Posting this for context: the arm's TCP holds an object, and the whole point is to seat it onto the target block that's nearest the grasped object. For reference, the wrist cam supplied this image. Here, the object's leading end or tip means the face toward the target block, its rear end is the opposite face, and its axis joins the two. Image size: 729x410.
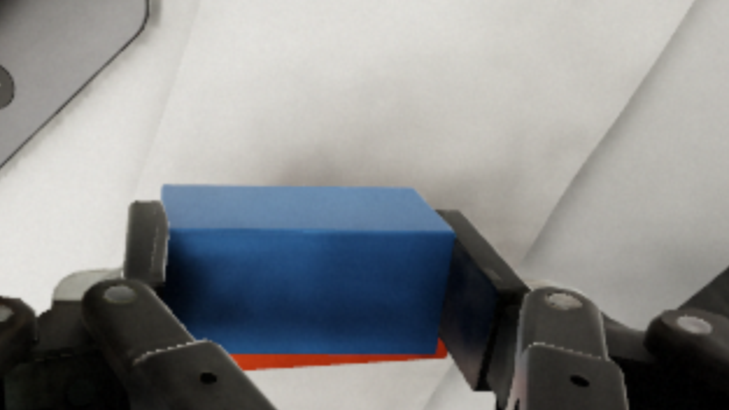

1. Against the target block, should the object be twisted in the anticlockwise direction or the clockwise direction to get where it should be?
anticlockwise

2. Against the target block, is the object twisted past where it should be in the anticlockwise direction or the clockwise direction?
clockwise

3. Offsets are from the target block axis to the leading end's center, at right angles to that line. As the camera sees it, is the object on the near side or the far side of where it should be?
the near side

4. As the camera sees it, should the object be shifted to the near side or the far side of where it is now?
the far side

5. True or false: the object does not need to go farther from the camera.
False

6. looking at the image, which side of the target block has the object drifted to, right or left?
left

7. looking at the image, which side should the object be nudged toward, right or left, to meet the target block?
right

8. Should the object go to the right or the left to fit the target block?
It should go to the right.

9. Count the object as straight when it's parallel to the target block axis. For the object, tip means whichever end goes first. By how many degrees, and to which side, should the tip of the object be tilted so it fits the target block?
10° to the right

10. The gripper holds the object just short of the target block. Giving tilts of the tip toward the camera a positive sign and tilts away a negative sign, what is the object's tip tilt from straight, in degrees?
-4°

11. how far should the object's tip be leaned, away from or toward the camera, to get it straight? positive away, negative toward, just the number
-4°

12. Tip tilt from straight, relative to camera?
4° away from the camera.
